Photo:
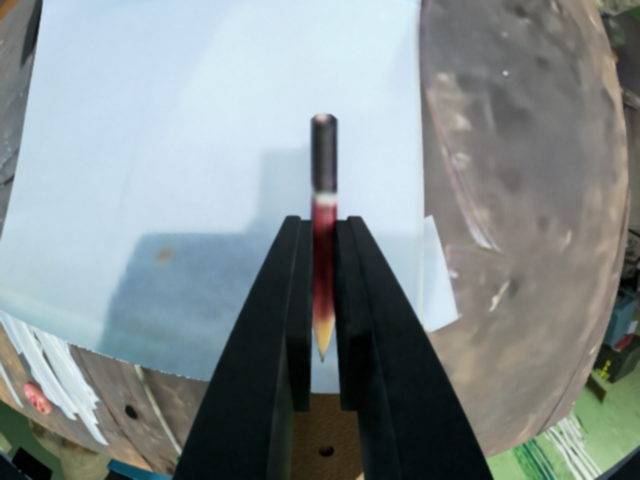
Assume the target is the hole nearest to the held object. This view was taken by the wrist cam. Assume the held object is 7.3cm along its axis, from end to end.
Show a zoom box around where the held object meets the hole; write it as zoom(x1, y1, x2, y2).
zoom(230, 210, 500, 480)
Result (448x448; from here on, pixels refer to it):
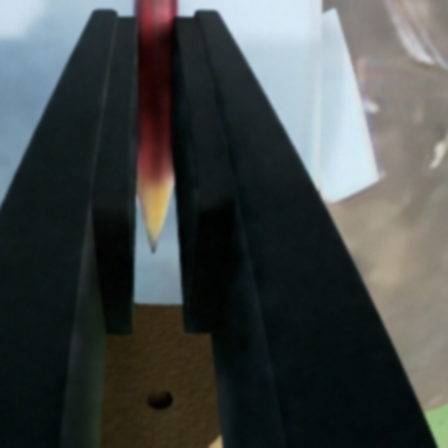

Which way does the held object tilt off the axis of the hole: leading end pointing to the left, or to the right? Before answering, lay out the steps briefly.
Leading end at (153,253)
30 mm back along its center line: (155,107)
If it were straight, that would be at (140,108)
The difference has a component of 14.7 px to the right
At about 6.02 px/mm, that's 14.7 / 6.02 = 2.4 mm
Its tail end leans asin(2.4 / 30) = 5° that way, so its leading end points to the left
=> left

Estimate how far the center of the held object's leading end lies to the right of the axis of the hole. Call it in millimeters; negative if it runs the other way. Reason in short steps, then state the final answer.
Leading end at (153,253), hole at (159,399)
Gap along the axis ≈ 53.8 mm
Pushed straight in, it lands at (168,404)
Its miss has a component of 7.9 px to the right
Scale that way ≈ 3.87 px/mm
Offset = 7.9 / 3.87 = 2.0 mm
=> 2.0

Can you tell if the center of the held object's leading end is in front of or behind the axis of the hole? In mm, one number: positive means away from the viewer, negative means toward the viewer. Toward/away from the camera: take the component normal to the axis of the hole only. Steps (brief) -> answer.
Leading end at (153,253), hole at (159,399)
Gap along the axis ≈ 53.8 mm
Pushed straight in, it lands at (168,404)
Its miss has a component of 6.1 px toward the viewer
Scale that way ≈ 2.91 px/mm
Offset = 6.1 / 2.91 = 2.1 mm
=> -2.1
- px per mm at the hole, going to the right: 3.8
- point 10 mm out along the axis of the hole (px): (157,378)
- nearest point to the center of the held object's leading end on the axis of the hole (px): (142,247)
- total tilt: 5 deg
